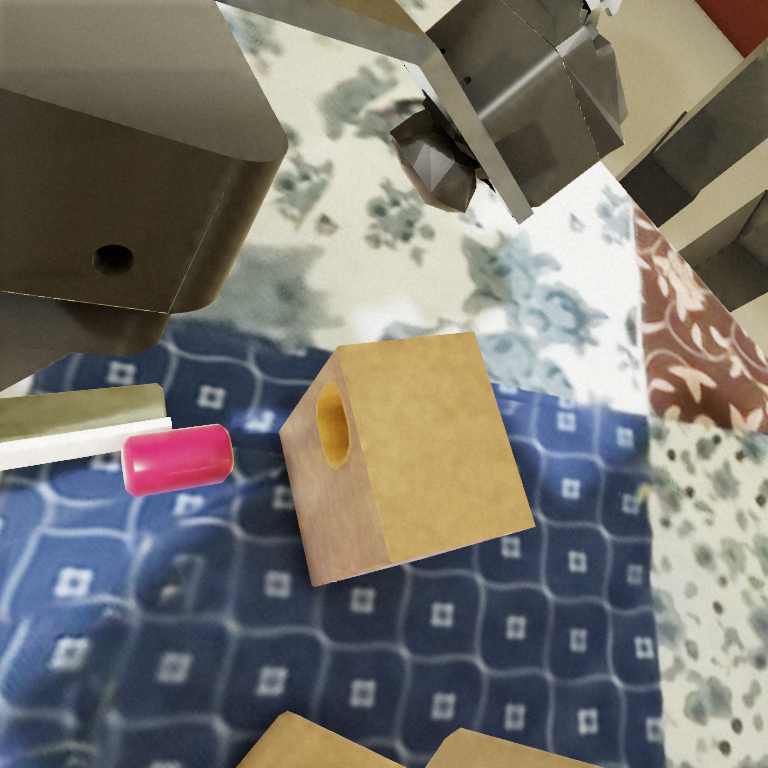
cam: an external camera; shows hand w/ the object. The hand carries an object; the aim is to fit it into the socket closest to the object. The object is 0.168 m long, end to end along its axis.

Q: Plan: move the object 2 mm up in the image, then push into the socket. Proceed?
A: Not yet. Tilt the object's rear end 3.1° away from the camera, pivoting on its leading end. Then make that move, and push it straight in.
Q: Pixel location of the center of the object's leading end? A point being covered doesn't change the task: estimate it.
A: [227, 452]
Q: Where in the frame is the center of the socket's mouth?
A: [332, 425]
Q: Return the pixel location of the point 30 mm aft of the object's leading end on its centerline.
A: [68, 474]
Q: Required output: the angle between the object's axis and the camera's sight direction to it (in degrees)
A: 77.6°
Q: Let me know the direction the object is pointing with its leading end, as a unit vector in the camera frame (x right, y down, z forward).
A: [0.89, -0.09, 0.45]
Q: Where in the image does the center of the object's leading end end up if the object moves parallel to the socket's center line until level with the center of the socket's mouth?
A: [336, 434]
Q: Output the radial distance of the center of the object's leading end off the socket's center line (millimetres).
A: 3 mm
